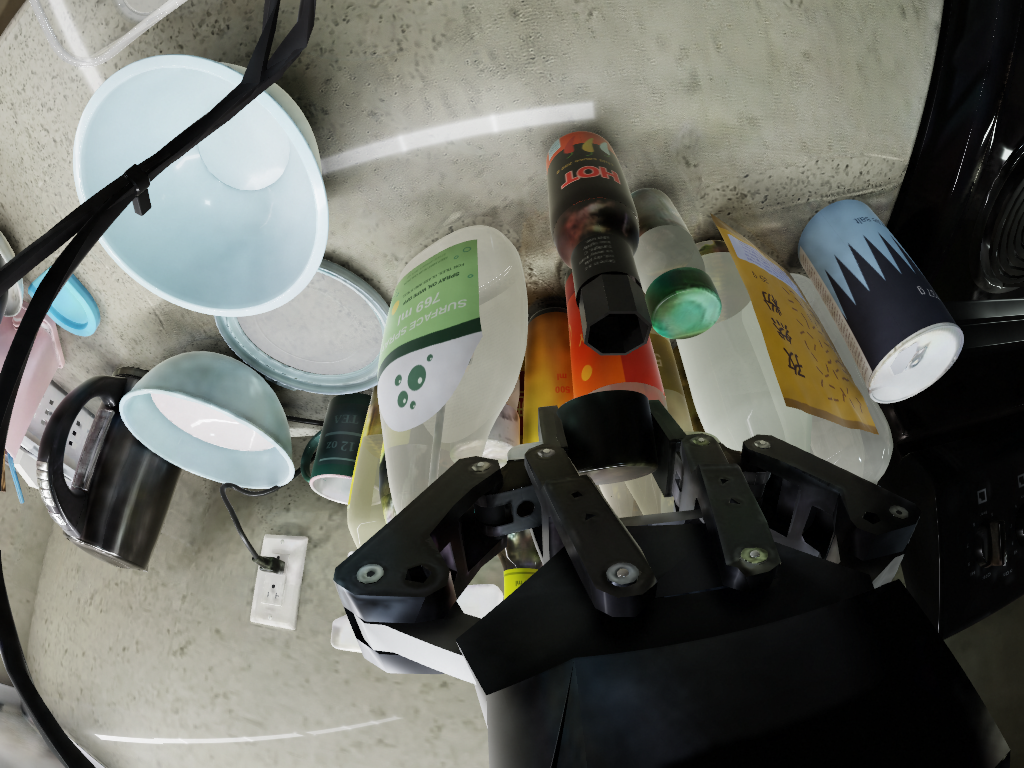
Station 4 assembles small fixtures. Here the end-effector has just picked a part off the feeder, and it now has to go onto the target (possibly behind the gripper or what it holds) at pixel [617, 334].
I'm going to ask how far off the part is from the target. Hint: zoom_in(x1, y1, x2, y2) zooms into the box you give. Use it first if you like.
zoom_in(480, 290, 780, 590)
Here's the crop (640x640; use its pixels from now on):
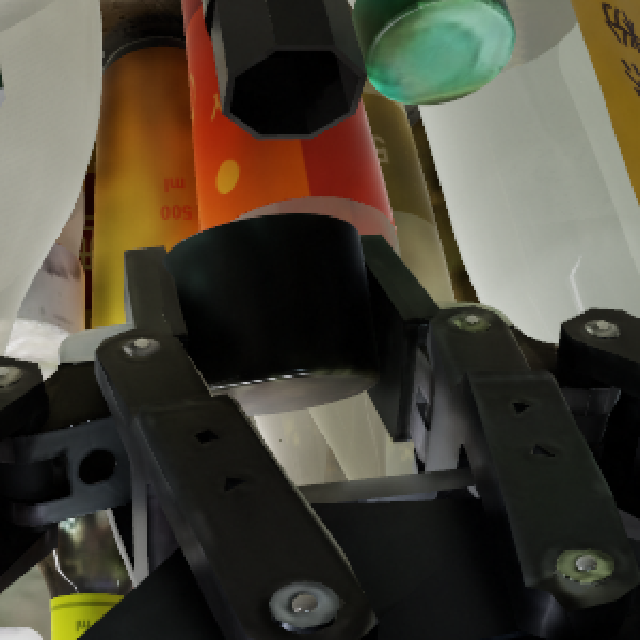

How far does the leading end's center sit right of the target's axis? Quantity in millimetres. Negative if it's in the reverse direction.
-11

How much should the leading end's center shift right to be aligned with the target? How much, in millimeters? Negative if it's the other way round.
11

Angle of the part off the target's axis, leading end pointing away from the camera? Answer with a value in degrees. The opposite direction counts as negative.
-13

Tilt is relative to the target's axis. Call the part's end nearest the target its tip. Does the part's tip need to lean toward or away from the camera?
It needs to lean away from the camera.
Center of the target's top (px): [294, 94]
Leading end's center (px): [261, 251]
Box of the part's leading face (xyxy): [162, 212, 359, 283]
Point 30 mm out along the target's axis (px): [318, 225]
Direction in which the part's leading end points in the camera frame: [-0.06, -0.92, 0.39]
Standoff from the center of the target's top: 34 mm
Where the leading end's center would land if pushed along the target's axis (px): [239, 102]
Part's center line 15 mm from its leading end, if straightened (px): [270, 329]
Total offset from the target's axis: 11 mm
